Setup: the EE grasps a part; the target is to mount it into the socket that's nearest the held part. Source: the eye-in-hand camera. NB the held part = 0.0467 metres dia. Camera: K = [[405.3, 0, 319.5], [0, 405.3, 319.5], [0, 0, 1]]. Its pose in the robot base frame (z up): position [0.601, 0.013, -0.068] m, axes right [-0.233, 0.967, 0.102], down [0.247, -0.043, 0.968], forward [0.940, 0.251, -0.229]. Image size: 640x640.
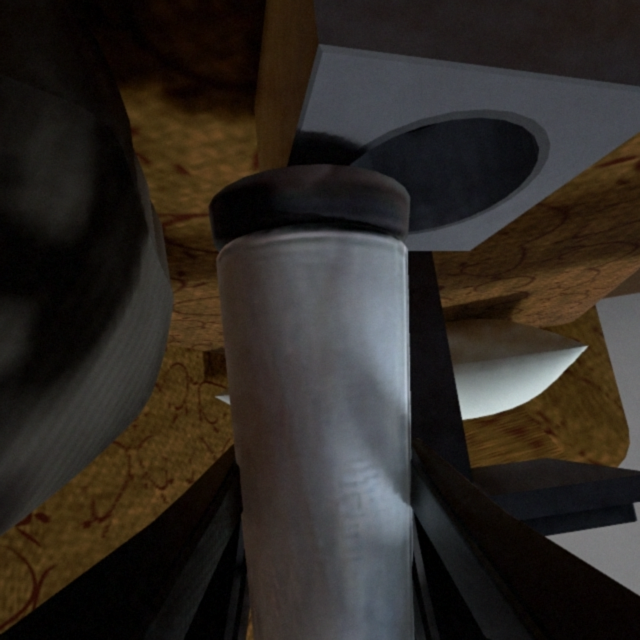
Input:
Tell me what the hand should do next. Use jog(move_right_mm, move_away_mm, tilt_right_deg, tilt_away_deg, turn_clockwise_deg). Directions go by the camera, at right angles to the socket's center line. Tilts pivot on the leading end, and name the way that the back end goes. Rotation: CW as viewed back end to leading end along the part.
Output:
jog(29.2, 7.6, 3, -5, 0)
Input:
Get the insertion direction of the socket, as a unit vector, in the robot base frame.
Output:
[0.00, 0.00, -1.00]
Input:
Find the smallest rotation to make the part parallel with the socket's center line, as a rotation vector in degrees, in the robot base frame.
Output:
[-1, -5, 0]
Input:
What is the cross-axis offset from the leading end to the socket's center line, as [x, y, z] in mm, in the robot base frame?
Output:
[-5.3, 29.7, 0.0]
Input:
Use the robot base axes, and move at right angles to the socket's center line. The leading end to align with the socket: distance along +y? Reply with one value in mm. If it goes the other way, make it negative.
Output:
29.7
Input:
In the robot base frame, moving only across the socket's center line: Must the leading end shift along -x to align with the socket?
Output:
Yes
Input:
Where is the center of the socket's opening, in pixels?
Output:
(429, 188)
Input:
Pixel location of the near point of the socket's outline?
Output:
(438, 121)
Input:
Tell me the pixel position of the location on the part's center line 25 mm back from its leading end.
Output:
(316, 318)
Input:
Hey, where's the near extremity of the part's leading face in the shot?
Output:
(282, 165)
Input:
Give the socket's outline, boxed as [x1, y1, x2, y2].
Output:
[332, 118, 538, 232]
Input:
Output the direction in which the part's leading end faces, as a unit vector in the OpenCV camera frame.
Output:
[-0.06, -0.99, 0.14]
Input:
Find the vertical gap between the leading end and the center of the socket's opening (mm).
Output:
5.1
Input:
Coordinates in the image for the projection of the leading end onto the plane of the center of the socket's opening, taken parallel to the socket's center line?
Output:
(308, 195)
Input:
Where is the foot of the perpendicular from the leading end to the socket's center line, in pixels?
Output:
(432, 207)
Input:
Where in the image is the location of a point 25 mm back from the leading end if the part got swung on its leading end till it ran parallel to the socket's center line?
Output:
(320, 316)
